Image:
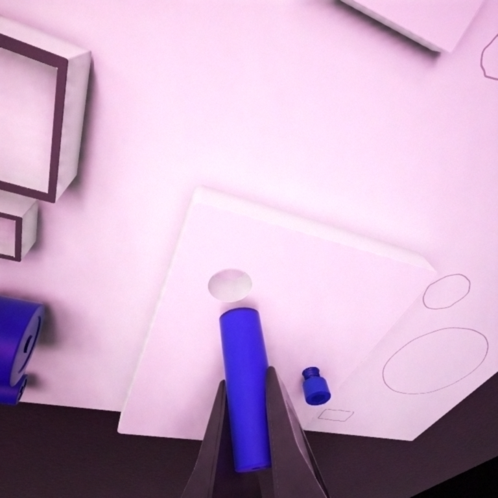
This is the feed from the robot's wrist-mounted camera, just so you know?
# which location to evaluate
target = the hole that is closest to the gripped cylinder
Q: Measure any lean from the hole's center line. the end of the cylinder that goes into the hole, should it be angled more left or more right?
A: right
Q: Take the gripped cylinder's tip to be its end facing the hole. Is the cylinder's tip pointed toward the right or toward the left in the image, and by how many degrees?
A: Toward the left, 2.1°
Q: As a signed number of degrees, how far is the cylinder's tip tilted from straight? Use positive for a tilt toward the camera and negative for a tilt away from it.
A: +16.9°
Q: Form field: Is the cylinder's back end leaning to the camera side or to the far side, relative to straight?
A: The back end leans 16.9° to the far side.
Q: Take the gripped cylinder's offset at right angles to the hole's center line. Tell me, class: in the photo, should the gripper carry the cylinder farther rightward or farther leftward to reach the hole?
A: It should carry it farther leftward.
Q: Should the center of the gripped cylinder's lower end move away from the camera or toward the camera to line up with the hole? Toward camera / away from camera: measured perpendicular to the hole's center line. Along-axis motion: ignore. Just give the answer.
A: Toward
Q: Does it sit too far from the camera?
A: Yes.
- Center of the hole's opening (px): (230,286)
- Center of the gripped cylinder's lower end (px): (239,316)
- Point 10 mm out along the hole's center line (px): (231,304)
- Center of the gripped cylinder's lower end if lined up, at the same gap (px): (231,304)
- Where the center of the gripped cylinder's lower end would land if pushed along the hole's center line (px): (237,298)
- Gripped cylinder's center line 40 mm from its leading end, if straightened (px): (250,419)
